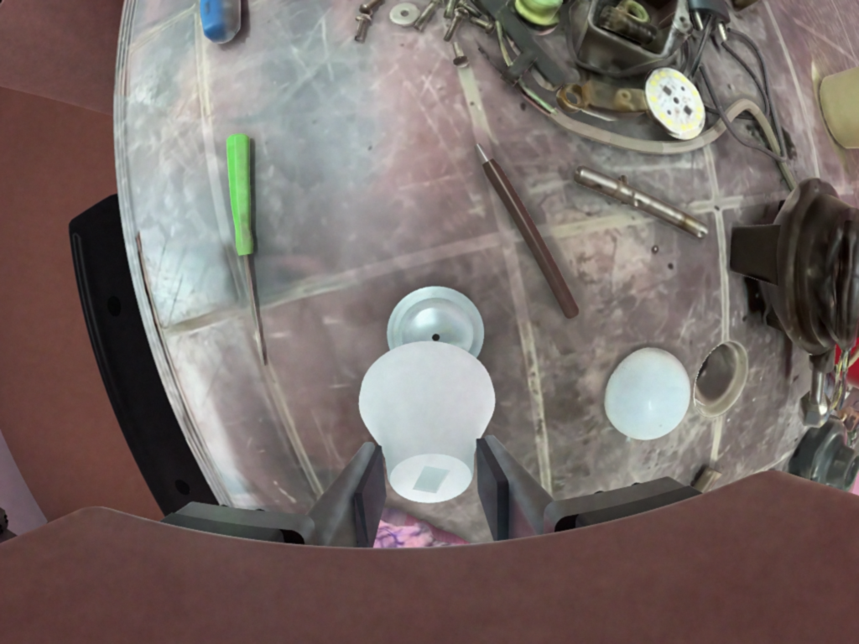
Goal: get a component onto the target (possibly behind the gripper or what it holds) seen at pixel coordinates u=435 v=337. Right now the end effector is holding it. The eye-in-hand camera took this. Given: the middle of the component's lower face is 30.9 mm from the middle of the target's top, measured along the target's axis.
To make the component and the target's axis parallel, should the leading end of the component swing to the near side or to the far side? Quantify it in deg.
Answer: 15° to the far side
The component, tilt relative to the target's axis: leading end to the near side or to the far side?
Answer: near side
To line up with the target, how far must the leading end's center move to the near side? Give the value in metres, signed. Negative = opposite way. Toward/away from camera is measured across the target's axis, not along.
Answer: 0.0180
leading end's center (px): (426, 396)
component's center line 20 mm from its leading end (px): (428, 427)
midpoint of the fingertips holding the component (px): (430, 469)
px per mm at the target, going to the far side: 1.9
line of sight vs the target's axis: 16°
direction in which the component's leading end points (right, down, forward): [-0.04, -0.46, 0.89]
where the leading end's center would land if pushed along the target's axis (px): (426, 371)
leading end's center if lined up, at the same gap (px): (437, 357)
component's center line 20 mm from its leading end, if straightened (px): (426, 417)
